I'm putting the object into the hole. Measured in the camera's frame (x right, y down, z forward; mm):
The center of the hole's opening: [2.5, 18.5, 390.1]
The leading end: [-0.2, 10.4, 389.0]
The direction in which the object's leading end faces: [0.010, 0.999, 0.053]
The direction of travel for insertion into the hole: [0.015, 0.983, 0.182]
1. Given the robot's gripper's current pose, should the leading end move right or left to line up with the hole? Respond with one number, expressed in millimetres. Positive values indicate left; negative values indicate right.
-3
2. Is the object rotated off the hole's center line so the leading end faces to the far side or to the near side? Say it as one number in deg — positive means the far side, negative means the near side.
-7
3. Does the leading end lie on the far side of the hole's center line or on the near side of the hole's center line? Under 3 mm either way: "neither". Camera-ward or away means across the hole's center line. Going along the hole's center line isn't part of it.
neither
